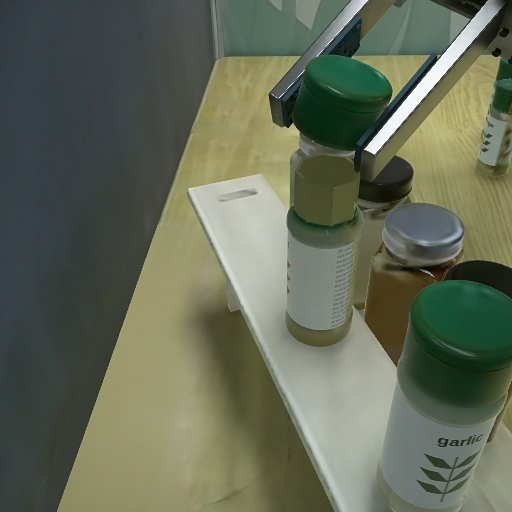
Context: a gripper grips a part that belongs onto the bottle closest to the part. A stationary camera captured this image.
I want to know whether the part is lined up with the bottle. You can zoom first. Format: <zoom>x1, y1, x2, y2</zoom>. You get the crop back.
<zoom>240, 30, 430, 220</zoom>
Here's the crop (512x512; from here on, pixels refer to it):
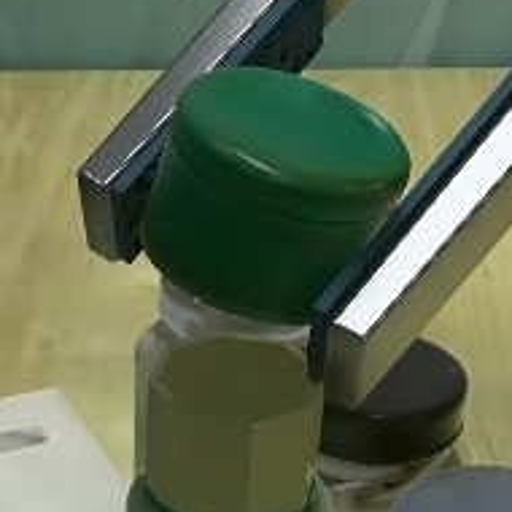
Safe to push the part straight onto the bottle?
No. Tilt the part's rear end 15° to the left and 3° further from the camera, pivoting on its lower end. Then push it straight on.
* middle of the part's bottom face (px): (246, 261)
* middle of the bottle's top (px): (237, 375)
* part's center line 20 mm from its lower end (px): (290, 142)
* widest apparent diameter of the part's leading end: 226 px
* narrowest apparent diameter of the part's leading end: 111 px
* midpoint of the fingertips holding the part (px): (217, 288)
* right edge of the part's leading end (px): (354, 291)
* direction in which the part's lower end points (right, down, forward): [-0.22, 0.70, 0.68]
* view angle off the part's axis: 61°
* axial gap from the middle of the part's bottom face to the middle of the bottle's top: 20.3 mm
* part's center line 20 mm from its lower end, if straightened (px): (255, 133)
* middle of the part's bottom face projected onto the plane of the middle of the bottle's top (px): (238, 377)
